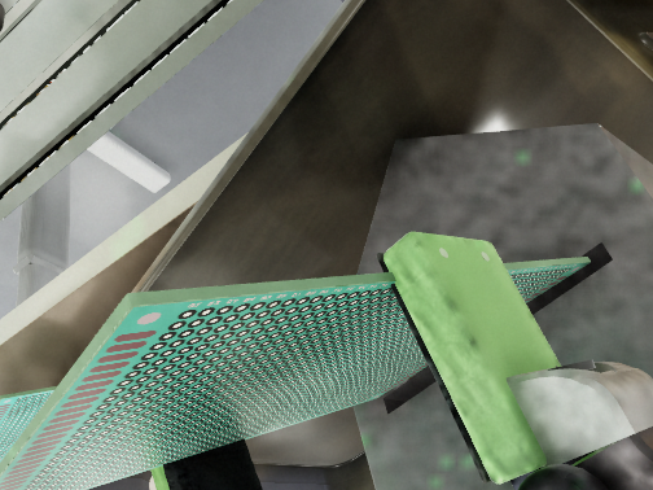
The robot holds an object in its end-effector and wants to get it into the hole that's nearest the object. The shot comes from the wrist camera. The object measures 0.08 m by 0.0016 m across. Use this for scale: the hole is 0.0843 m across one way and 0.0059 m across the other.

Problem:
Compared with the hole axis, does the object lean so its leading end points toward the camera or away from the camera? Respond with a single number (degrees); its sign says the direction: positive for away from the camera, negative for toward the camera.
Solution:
11
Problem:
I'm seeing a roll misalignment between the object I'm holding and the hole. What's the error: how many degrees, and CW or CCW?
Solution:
3° CW
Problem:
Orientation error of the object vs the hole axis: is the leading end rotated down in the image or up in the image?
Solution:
up
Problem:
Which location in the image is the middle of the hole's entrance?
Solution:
x=480, y=339
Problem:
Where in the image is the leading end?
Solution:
x=467, y=337
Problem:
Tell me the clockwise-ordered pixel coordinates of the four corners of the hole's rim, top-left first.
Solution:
x=383, y=398, x=601, y=241, x=613, y=259, x=387, y=414
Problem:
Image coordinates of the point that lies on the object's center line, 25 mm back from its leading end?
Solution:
x=415, y=350
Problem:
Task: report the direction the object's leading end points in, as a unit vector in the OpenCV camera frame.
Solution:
[0.69, -0.07, 0.72]
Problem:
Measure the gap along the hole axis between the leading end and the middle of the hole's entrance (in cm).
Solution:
0.6
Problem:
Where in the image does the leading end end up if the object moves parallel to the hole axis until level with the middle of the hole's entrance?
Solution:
x=481, y=341
